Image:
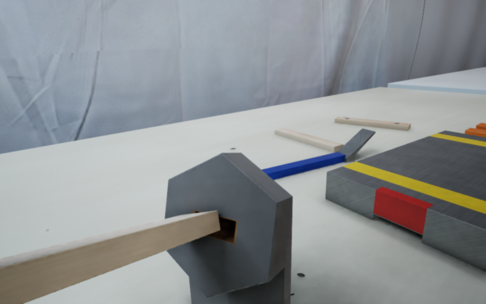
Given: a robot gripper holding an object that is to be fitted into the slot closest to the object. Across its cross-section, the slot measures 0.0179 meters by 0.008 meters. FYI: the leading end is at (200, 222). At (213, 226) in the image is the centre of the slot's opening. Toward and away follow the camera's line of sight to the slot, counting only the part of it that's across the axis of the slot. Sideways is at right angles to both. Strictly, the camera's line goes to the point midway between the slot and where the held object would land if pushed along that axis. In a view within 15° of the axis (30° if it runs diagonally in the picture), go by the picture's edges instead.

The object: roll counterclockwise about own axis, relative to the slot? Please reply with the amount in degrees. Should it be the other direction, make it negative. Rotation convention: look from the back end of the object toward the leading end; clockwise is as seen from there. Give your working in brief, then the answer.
Across its leading end, its midline runs from (199, 212) to (201, 232)
Matched to the slot, that would run from (201, 212) to (199, 231)
So it's rolled about 18° counterclockwise
So: 18

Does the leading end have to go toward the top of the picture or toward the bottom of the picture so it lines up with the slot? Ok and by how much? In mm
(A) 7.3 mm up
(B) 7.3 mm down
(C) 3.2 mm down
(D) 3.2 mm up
C

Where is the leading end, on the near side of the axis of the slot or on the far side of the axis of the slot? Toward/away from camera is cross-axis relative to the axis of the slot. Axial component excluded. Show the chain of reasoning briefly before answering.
Leading end at (200, 222), slot at (213, 226)
Gap along the axis ≈ 1.3 mm
Pushed straight in, it lands at (202, 221)
Its miss has a component of 9.3 px to the far side
Scale that way ≈ 2.2 px/mm
Offset = 9.3 / 2.2 = 4.2 mm
So: far side

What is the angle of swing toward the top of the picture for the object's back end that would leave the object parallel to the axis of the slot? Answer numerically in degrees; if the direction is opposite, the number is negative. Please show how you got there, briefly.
Leading end at (200, 222)
50 mm back along its center line: (76, 259)
If it were straight, that would be at (76, 265)
The difference has a component of 5.9 px toward the top of the picture
At about 4.36 px/mm, that's 5.9 / 4.36 = 1.4 mm
Its back end leans asin(1.4 / 50) = 2° that way, so its leading end points toward the bottom of the picture
So: -2
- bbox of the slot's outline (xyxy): [193, 211, 236, 243]
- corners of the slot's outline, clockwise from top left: (195, 211), (236, 221), (233, 243), (193, 231)
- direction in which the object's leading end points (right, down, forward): [0.46, 0.03, 0.89]
